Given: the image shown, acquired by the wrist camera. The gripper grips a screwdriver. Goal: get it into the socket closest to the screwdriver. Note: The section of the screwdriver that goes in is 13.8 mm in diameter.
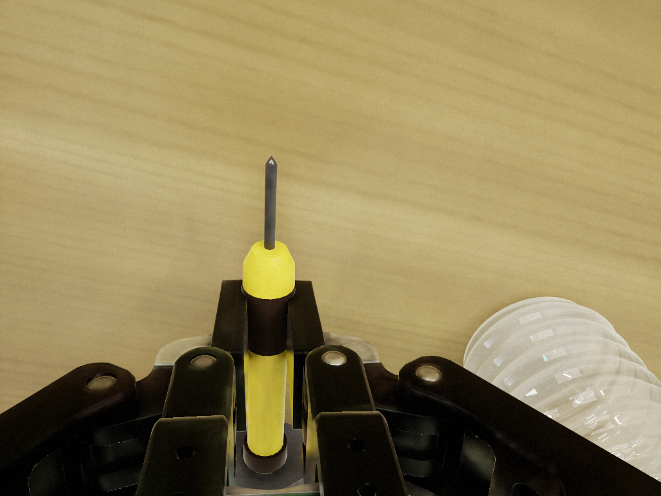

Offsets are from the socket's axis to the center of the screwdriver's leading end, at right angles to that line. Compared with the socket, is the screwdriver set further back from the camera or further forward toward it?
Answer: Further forward

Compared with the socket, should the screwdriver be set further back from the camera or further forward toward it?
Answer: Further back
